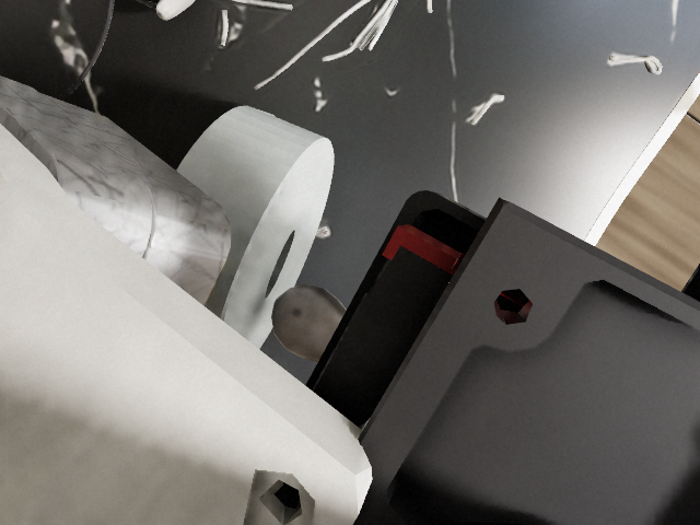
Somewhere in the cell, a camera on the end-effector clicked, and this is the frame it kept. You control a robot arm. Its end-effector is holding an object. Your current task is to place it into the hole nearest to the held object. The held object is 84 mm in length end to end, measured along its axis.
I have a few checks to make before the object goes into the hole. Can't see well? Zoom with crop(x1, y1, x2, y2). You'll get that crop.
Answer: crop(160, 220, 410, 470)
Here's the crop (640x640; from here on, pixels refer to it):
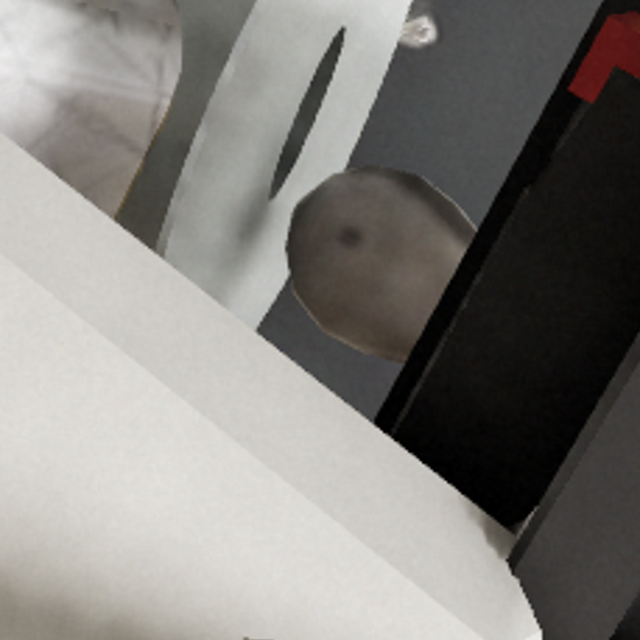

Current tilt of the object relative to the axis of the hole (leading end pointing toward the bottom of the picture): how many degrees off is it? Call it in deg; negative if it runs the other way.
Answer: -9

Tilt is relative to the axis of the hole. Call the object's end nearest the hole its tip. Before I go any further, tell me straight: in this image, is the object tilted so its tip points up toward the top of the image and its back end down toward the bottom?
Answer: Yes

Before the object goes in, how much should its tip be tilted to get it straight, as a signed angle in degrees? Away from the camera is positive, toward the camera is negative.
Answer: -12°

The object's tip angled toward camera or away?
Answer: away
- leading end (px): (300, 207)
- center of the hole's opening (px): (307, 113)
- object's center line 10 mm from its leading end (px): (381, 261)
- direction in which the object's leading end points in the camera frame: [-0.80, -0.50, 0.32]
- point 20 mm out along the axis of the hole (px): (493, 194)
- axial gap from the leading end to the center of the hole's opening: 3.4 mm
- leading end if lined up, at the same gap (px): (338, 127)
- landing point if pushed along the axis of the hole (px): (269, 193)
